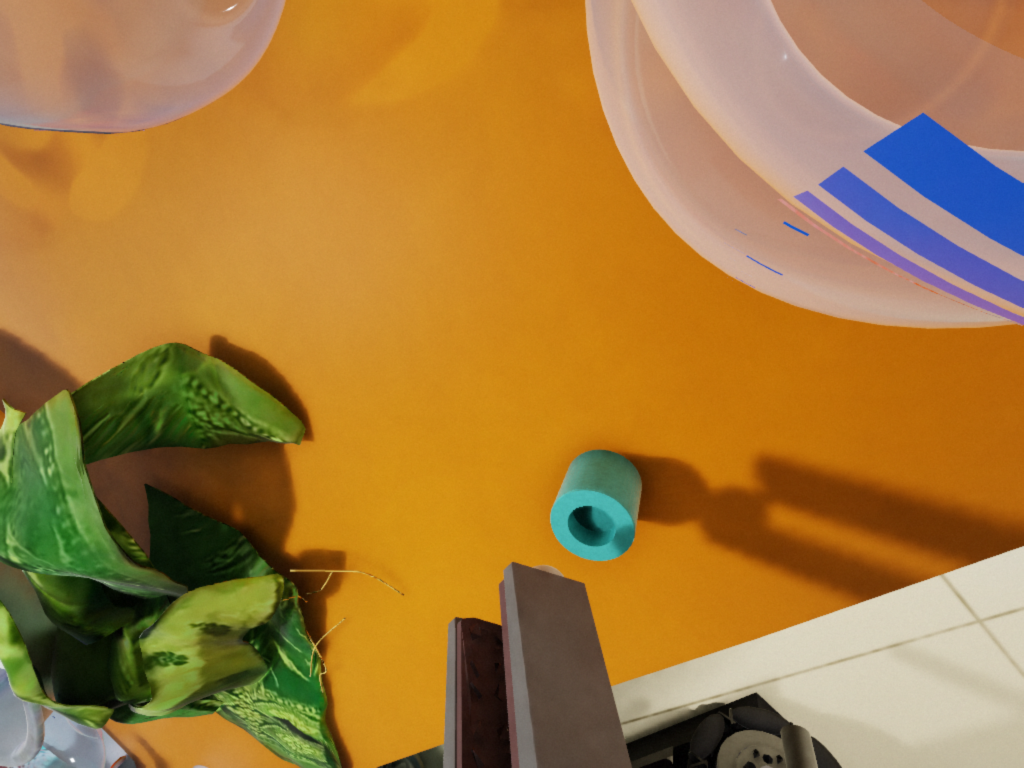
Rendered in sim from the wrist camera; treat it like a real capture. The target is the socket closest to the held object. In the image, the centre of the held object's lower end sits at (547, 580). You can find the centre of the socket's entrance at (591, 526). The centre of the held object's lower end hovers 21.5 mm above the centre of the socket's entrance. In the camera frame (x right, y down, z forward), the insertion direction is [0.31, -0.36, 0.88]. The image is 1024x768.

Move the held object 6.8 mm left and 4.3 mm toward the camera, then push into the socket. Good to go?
Not yet. That move goes the wrong way. Move the held object 6.8 mm right and 4.3 mm toward the camera. Then push it straight in.
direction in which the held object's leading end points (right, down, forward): [0.32, -0.35, 0.88]
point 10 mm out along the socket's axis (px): (585, 549)
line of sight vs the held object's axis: 45°
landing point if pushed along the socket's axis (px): (565, 529)
